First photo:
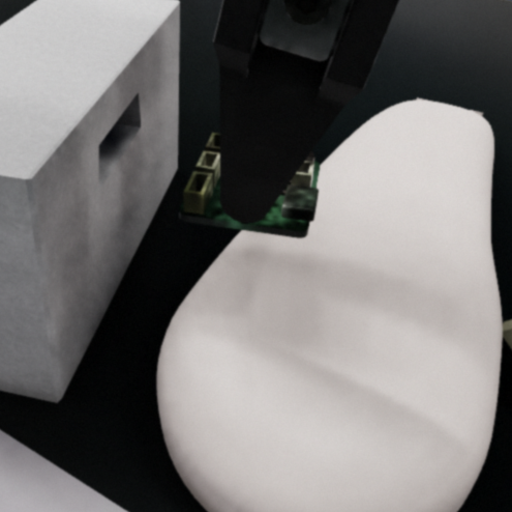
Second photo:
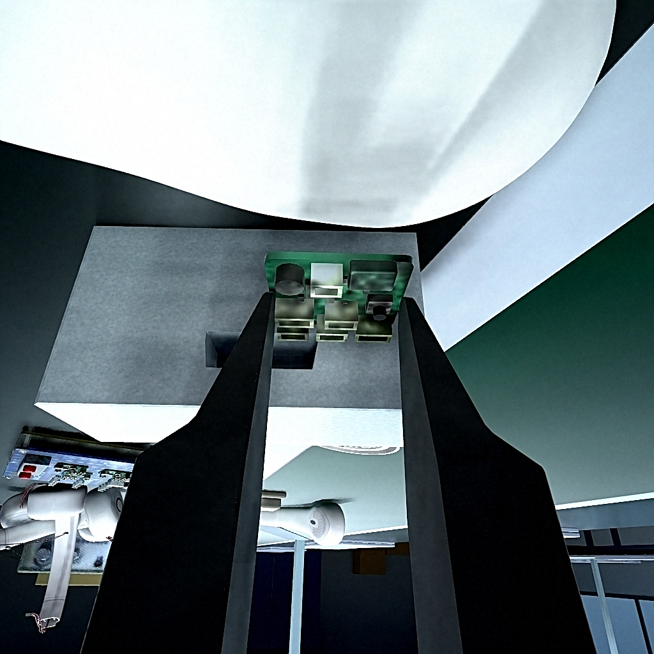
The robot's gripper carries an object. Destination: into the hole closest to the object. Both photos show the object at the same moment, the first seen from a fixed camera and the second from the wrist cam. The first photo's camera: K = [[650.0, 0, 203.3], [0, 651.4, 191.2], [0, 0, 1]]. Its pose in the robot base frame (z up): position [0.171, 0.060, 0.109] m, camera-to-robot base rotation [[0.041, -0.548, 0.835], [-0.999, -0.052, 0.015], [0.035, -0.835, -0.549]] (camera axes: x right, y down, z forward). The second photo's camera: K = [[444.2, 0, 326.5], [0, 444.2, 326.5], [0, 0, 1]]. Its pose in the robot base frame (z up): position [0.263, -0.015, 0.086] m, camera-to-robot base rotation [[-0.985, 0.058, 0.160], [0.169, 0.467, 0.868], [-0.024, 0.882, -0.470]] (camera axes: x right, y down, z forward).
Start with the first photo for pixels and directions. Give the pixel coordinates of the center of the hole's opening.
(120, 136)

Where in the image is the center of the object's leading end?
(193, 172)

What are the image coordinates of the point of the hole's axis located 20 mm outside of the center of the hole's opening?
(208, 149)

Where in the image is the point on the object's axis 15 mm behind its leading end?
(272, 182)

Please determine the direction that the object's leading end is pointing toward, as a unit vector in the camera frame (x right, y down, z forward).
[-0.97, -0.13, 0.20]

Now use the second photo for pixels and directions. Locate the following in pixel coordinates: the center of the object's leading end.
(333, 331)

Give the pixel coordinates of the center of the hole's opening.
(260, 350)

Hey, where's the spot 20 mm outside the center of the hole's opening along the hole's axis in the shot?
(249, 309)

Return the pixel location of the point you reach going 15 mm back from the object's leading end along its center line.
(337, 293)

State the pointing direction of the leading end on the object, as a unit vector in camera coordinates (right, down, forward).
[-0.03, 0.44, 0.90]

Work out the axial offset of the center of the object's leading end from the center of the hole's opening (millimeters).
21

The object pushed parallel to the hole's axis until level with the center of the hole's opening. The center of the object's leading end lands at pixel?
(331, 370)

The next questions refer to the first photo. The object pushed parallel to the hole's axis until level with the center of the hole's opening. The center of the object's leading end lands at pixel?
(90, 156)

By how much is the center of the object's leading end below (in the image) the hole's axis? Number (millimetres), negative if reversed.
5

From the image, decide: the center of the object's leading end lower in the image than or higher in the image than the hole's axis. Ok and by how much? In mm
5 mm lower

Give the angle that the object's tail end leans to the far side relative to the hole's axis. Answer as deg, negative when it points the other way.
-2

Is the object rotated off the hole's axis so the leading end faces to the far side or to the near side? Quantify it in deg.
2° to the far side

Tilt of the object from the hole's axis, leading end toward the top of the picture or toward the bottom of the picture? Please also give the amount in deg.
1° down

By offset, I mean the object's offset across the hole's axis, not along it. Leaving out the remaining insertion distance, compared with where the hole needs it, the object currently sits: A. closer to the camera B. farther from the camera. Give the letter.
A

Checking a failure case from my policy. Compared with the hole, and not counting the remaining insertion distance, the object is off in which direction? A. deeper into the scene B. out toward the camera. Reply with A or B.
B

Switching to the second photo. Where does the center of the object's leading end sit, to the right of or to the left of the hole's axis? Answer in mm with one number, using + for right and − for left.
17

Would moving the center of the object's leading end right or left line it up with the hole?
Left
